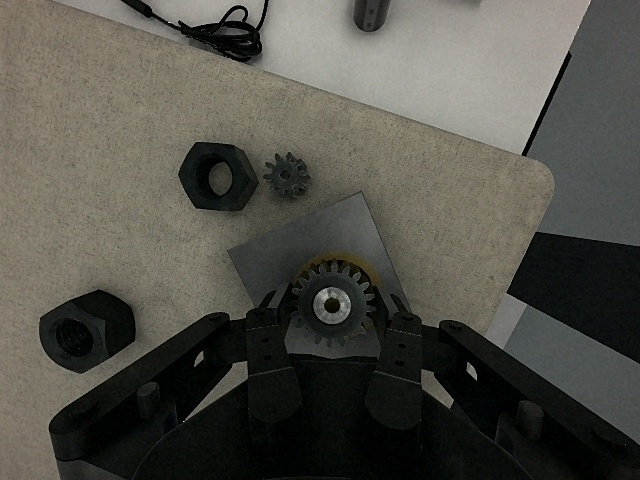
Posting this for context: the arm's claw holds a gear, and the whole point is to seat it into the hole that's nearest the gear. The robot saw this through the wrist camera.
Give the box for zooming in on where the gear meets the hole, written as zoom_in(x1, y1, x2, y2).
zoom_in(280, 220, 440, 380)
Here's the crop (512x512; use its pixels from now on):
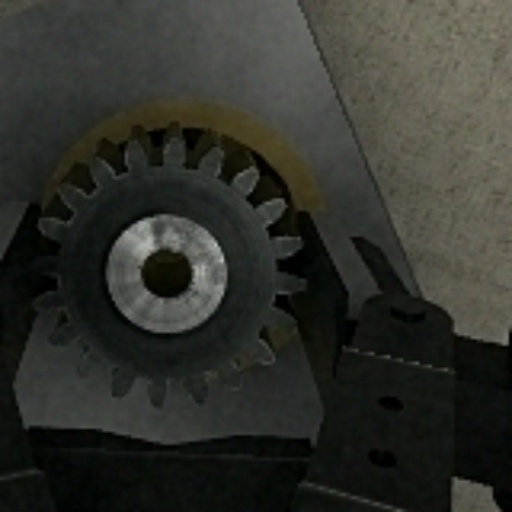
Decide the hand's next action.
Swing the gear's tail end 5° away from the camera, pivoting on its leading end. Move the gear 3 mm right and 2 mm away from the camera. Then push it straight in.
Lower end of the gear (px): (167, 241)
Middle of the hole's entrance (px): (181, 243)
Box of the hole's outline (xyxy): [63, 127, 302, 355]
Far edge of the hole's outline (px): (180, 355)
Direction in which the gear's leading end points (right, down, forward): [0.06, -0.07, 1.00]
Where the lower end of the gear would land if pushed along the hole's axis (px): (167, 233)
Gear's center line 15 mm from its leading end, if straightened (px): (166, 272)
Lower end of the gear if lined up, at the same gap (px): (182, 252)
